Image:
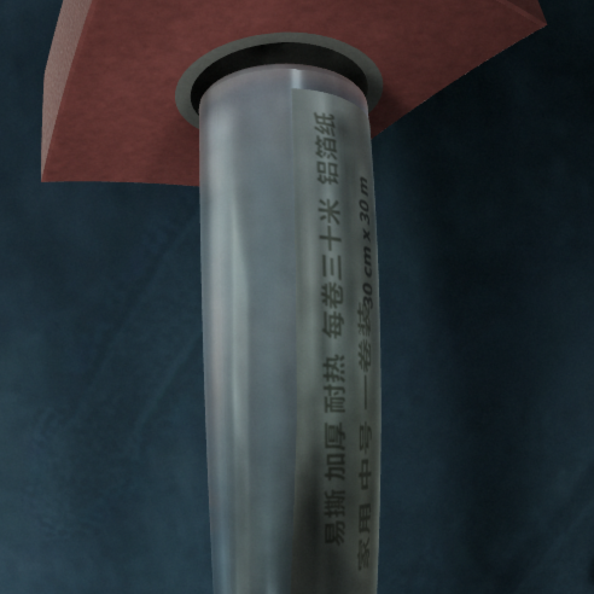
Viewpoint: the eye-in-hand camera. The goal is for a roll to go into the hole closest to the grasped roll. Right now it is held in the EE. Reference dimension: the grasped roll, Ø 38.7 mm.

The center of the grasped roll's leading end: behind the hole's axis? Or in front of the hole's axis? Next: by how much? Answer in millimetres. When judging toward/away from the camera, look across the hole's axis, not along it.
in front, 2.6 mm
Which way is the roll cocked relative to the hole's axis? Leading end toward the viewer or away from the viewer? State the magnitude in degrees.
toward, 6°
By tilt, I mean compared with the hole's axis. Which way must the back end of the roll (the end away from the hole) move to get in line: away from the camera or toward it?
Toward it
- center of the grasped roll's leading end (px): (282, 100)
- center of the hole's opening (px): (279, 94)
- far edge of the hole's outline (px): (285, 136)
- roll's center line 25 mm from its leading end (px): (286, 188)
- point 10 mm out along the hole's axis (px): (283, 124)
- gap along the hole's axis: 3.9 mm
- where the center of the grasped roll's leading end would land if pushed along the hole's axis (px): (281, 88)
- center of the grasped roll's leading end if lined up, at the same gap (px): (281, 105)
